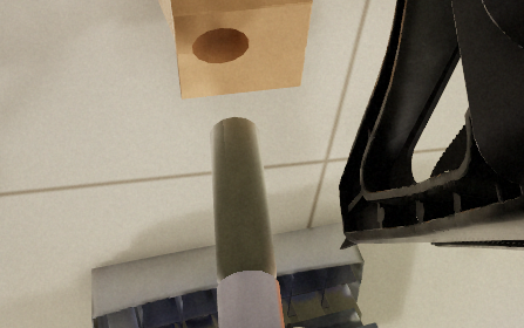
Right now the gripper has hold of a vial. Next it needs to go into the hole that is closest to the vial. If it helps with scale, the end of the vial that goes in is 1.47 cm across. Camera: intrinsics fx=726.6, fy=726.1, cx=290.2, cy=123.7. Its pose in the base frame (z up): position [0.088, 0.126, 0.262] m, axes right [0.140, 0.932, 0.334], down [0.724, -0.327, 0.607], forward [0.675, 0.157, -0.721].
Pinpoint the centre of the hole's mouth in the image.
[220, 46]
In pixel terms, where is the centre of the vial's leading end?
[234, 133]
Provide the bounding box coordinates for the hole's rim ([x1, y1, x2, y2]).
[192, 28, 248, 63]
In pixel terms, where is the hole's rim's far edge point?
[223, 63]
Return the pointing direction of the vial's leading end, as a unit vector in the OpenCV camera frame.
[-0.12, -0.67, 0.73]
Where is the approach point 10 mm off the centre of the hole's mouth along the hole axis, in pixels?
[225, 72]
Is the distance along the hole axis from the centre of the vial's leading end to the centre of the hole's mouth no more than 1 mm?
no
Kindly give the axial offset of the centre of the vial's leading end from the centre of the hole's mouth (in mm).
32.3 mm
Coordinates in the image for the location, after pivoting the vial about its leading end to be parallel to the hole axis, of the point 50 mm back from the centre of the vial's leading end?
[261, 299]
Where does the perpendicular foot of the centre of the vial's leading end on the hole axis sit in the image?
[235, 134]
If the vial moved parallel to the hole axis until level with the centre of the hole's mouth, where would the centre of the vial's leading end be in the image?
[220, 45]
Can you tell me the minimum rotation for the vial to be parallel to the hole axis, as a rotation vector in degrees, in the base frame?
[-2, 16, 4]
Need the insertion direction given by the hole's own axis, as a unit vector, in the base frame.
[-0.30, 0.19, -0.94]
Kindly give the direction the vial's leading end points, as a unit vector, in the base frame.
[-0.01, 0.23, -0.97]
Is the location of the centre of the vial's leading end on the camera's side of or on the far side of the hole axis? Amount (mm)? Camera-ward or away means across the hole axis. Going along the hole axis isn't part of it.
camera's side, 0.5 mm
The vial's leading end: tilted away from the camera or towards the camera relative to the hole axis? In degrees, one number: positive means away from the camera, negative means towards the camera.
16.5
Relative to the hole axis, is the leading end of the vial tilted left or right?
right
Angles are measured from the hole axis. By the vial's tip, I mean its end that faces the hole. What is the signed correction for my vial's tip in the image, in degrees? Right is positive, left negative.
-2.9°
